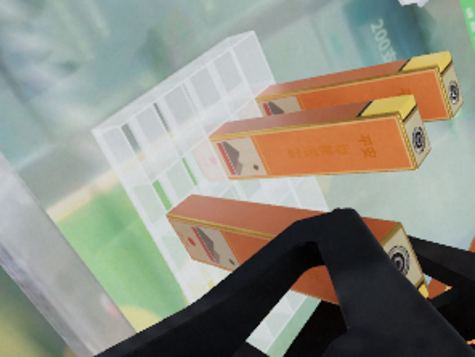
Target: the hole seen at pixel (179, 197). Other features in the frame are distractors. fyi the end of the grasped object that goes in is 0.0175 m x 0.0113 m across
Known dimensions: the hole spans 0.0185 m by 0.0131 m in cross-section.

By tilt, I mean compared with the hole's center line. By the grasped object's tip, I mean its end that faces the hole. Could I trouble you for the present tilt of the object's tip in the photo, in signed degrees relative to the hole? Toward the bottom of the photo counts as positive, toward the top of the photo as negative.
-5°
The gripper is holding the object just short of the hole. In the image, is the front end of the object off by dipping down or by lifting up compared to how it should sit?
up
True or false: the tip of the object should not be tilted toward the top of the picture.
True
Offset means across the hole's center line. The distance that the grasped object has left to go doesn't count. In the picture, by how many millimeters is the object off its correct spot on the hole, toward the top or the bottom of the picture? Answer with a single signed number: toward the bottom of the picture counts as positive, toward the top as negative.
+9.0 mm
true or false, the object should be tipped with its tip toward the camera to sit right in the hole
true
